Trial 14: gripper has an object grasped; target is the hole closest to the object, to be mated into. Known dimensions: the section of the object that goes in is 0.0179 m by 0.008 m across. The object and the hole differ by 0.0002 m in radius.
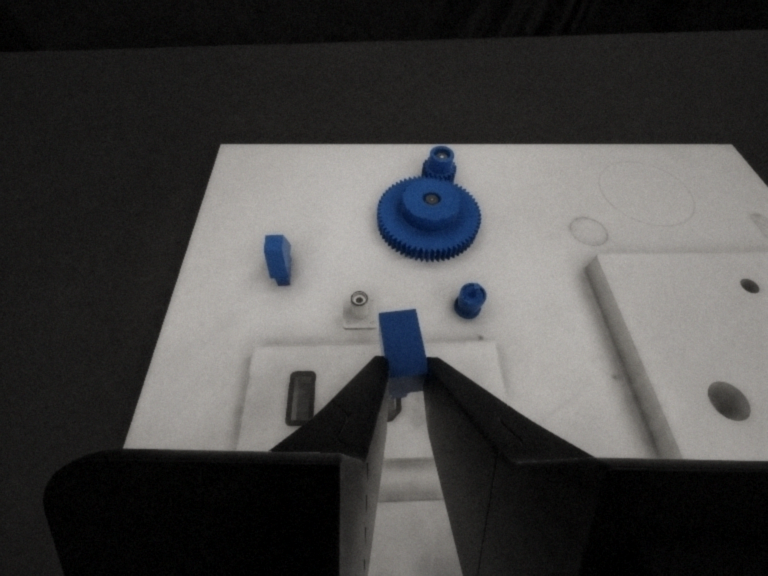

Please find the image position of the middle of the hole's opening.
[384, 394]
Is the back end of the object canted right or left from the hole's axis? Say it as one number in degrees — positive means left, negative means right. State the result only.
1
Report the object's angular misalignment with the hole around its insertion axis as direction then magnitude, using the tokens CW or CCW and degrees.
CCW 4
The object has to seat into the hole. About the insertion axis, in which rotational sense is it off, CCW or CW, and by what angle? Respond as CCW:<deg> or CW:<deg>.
CCW:4
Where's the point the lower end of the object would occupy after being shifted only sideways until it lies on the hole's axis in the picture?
[387, 369]
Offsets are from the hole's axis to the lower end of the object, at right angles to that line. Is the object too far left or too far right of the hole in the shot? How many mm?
Right, 4.2 mm
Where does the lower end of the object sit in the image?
[398, 373]
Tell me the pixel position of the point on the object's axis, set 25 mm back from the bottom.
[402, 344]
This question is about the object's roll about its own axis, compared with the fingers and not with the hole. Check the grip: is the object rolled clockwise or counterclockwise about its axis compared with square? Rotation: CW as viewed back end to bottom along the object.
counterclockwise
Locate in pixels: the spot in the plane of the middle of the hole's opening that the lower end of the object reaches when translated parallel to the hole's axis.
[394, 397]
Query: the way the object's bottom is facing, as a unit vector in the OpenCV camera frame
[-0.01, 0.54, 0.84]
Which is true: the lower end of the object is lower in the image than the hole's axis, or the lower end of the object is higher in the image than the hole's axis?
lower
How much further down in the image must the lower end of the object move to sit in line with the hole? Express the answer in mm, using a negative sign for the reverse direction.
-1.2
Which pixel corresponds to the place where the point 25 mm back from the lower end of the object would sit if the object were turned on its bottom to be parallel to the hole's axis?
[403, 346]
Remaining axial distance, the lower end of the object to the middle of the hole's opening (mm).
Can't tell exactly when looking along the axis: about 27 to 44 mm. A look from the side would help.
